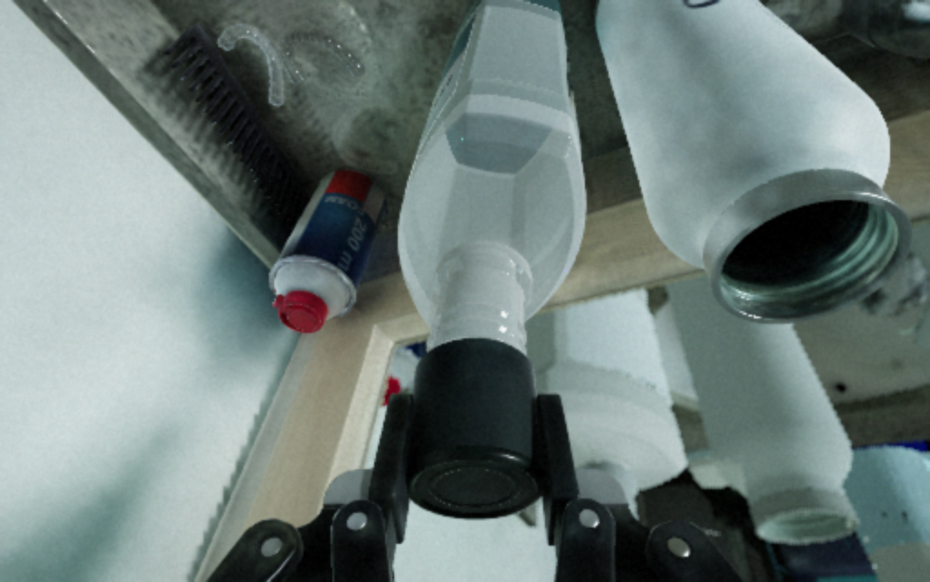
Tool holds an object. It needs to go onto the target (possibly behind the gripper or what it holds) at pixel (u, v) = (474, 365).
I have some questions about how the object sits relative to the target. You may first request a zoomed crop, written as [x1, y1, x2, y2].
[330, 260, 630, 560]
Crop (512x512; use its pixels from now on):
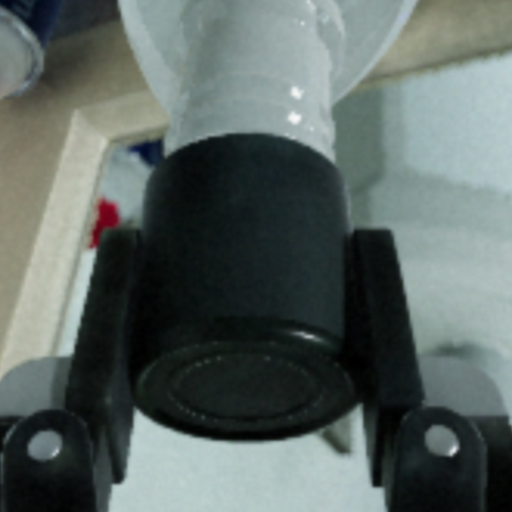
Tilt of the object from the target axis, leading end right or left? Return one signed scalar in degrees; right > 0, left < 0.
-4
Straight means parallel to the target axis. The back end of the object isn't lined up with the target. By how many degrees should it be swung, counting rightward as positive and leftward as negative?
-4°
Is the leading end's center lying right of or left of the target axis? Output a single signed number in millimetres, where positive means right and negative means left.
0
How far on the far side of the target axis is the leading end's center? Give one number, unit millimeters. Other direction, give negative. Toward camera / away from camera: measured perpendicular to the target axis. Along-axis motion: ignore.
-1
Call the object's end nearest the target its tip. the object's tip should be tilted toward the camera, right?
yes
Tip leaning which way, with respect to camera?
Away from the camera.
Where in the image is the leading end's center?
[245, 199]
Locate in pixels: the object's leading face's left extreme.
[143, 194]
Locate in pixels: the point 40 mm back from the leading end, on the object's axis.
[244, 390]
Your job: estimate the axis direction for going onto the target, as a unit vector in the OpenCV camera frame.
[0.09, -0.71, 0.70]
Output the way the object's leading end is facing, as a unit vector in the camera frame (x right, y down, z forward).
[0.02, -0.67, 0.74]
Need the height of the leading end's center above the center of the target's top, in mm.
5 mm
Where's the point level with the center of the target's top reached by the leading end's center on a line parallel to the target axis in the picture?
[247, 177]
